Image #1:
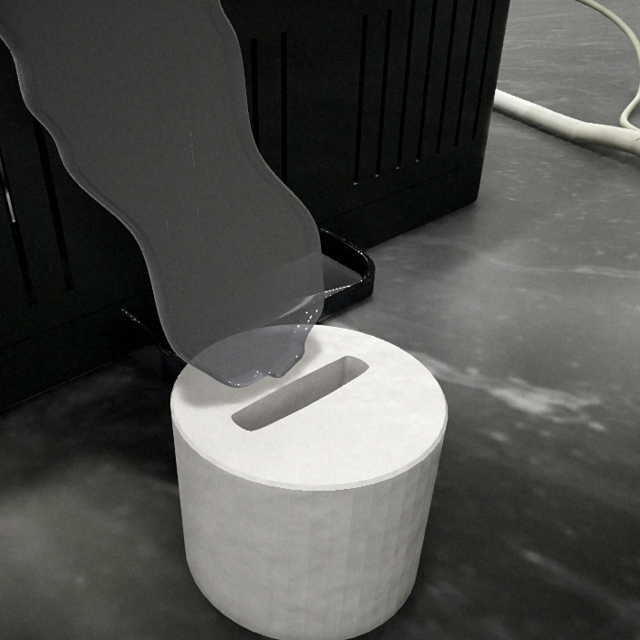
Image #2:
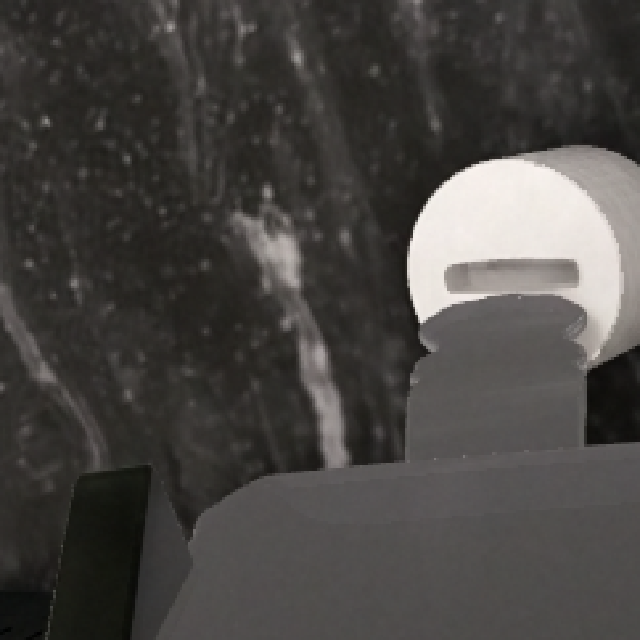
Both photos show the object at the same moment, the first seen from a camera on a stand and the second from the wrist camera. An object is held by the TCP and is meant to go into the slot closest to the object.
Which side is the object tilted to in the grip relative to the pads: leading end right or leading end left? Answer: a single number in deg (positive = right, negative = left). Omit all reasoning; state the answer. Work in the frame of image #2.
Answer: -1
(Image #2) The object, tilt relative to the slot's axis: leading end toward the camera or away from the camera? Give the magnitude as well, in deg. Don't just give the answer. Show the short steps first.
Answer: Leading end at (503, 301)
50 mm back along its center line: (498, 361)
If it were straight, that would be at (368, 349)
The difference has a component of 106.5 px toward the camera
At about 5.86 px/mm, that's 106.5 / 5.86 = 18.2 mm
Its rear end leans asin(18.2 / 50) = 21° that way, so its leading end points away from the camera
So: away, 21°
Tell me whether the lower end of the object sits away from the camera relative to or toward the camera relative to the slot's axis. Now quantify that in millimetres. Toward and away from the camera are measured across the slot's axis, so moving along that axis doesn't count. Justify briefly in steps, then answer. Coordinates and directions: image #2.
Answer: Image #2: leading end at (503, 301), slot at (510, 275)
Image #1: leading end at (288, 366), slot at (303, 391)
Let g be the gap along the axis, d the offset away from image #2's camera, and s the offset downward in image #2
s ≈ 4.0 mm
In image #2 it looks 2.5 mm out along the axis: 0.43 g + 0.9 d - 0.01 s = 2.5
In image #1 it looks 3.8 mm out along the axis: 0.8 g + 0.52 d + 0.29 s = 3.8
Solving: g = 2.1 mm, d = 1.8 mm
So: away, 1.8 mm
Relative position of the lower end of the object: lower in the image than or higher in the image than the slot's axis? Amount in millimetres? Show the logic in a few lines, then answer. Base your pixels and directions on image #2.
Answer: Leading end at (503, 301), slot at (510, 275)
Gap along the axis ≈ 2.1 mm
Pushed straight in, it lands at (508, 299)
Its miss has a component of 22.4 px down in the image
Scale that way ≈ 5.65 px/mm
Offset = 22.4 / 5.65 = 4.0 mm
So: lower, 4.0 mm
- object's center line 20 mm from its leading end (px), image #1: (243, 275)
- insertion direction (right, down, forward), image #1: [0.09, 0.83, 0.56]
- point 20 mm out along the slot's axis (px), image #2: (461, 291)
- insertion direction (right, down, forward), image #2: [0.51, -0.10, 0.85]
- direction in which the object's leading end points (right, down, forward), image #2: [0.13, -0.12, 0.98]
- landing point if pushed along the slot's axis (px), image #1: (288, 377)
